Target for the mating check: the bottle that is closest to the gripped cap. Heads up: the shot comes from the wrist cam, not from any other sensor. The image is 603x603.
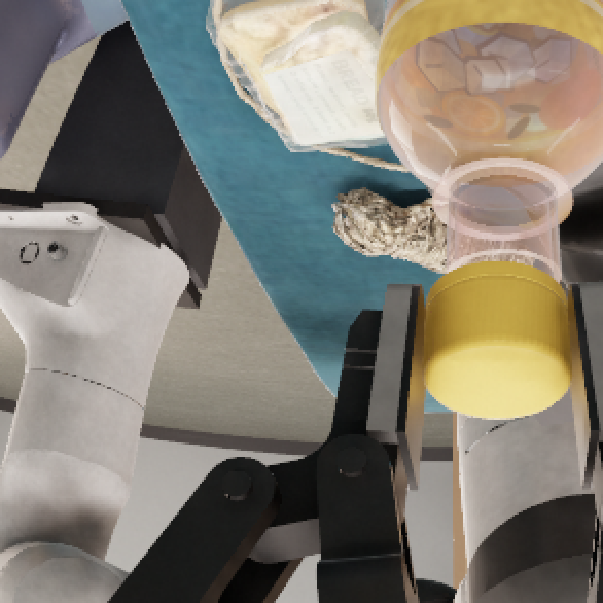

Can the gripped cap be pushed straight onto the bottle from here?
No. Tilt the gripped cap's tail end 14° away from the camera, pivoting on its leading end. Shift the gripped cap 1.6 mm right and 2.6 mm toward the camera. Then slide it straight on.

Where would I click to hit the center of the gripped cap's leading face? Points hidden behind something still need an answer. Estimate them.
(496, 307)

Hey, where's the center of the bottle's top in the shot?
(503, 278)

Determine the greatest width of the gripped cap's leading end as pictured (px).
141

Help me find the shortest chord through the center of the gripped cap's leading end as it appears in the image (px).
88

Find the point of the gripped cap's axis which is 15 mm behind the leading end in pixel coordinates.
(497, 363)

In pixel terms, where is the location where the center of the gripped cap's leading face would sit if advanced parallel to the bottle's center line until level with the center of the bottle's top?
(496, 283)
